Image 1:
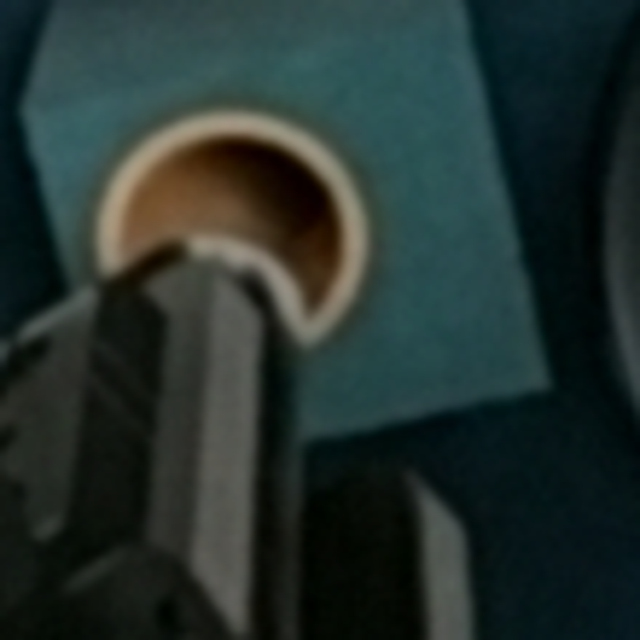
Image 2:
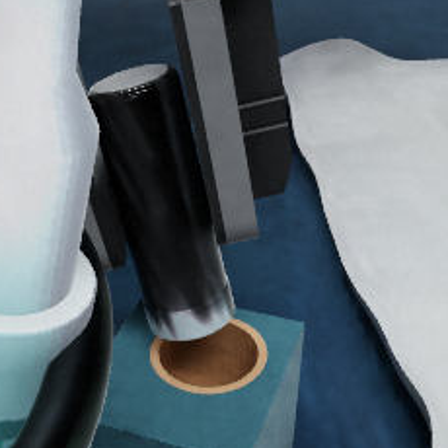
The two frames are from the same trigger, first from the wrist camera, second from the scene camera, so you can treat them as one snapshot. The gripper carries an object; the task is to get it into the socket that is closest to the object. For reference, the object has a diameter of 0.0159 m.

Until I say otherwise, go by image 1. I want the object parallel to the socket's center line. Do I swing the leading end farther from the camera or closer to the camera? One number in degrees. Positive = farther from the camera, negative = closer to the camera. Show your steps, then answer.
If it were straight, the object would be seen about 21° from end-on
It's seen about 35° from end-on
Its tail end leans 35 - 21 = 14° farther from the camera, so its leading end points closer to the camera
Answer: 14

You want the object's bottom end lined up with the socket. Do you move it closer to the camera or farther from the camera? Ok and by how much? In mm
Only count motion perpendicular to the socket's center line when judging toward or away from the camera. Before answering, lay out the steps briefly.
Image 1: leading end at (204, 319), socket at (231, 242)
Image 2: leading end at (192, 317), socket at (208, 351)
Let g be the gap along the axis, d the offset away from image 1's camera, and s the offset to the right in image 1
s ≈ -1.9 mm
In image 1 it looks 6.2 mm out along the axis: 0.33 g + 0.94 d + 0.01 s = 6.2
In image 2 it looks 6.5 mm out along the axis: 0.73 g + 0.4 d - 0.55 s = 6.5
Solving: g = 4.8 mm, d = 4.9 mm
Answer: 4.9 mm closer

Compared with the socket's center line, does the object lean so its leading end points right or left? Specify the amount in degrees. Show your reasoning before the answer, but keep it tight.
Leading end at (204, 319)
10 mm back along its center line: (200, 395)
If it were straight, that would be at (202, 367)
The difference has a component of 0.5 px left
At about 13.16 px/mm, that's 0.5 / 13.16 = 0.0 mm
Its tail end leans asin(0.0 / 10) = 0° that way
Answer: 0°
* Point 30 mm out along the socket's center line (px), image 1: (226, 384)
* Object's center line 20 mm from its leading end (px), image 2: (166, 219)
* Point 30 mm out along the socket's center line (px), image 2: (206, 212)
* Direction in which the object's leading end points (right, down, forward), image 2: [0.26, 0.82, 0.51]
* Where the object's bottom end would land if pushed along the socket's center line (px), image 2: (192, 336)
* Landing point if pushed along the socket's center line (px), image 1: (206, 298)

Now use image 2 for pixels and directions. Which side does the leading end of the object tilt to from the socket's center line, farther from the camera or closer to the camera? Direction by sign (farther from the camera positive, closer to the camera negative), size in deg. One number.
-9
